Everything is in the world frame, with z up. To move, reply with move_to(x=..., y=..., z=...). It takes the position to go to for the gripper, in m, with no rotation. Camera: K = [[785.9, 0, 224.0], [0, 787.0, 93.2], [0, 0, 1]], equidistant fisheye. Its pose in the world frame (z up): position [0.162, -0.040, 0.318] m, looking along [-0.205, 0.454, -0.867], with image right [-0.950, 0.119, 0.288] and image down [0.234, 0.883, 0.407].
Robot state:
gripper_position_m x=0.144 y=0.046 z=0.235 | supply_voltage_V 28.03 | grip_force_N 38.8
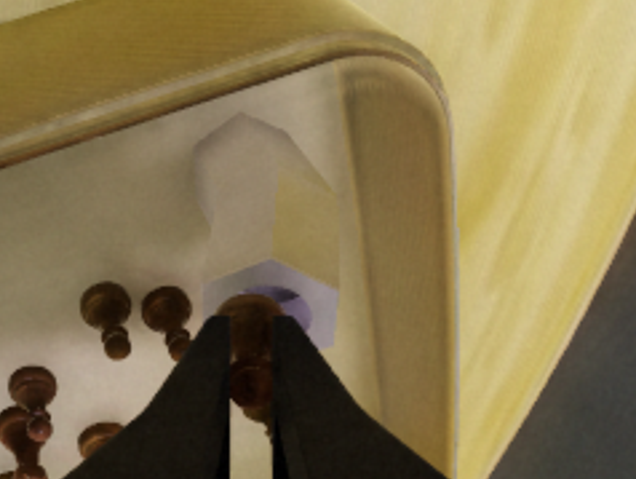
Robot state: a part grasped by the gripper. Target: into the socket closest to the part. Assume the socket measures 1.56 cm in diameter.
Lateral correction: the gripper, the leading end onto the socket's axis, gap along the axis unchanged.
move_to(x=0.142, y=0.054, z=0.236)
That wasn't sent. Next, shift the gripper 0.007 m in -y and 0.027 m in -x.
move_to(x=0.117, y=0.039, z=0.235)
